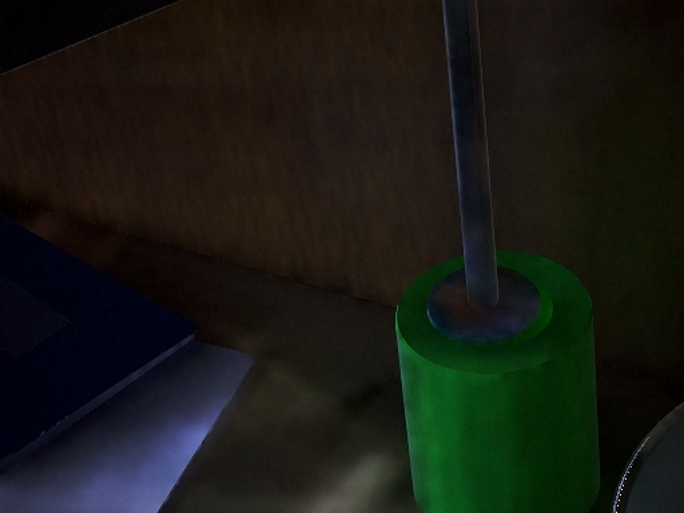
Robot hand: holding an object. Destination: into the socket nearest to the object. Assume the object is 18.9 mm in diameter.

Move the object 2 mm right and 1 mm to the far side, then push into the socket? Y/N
Yes. It's already straight, so go ahead.
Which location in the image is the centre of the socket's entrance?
(493, 310)
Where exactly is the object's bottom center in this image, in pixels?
(484, 308)
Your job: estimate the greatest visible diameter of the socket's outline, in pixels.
119 px
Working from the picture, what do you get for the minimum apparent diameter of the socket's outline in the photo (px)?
75 px
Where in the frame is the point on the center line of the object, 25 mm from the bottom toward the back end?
(474, 191)
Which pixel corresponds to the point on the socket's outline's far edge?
(490, 273)
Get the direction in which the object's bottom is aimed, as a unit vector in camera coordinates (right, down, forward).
[0.10, 0.77, 0.63]
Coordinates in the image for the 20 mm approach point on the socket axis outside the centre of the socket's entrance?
(486, 215)
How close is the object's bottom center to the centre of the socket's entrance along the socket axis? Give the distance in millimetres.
2 mm
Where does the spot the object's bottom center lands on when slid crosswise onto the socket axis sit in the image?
(492, 302)
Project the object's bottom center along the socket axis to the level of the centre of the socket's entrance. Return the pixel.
(484, 316)
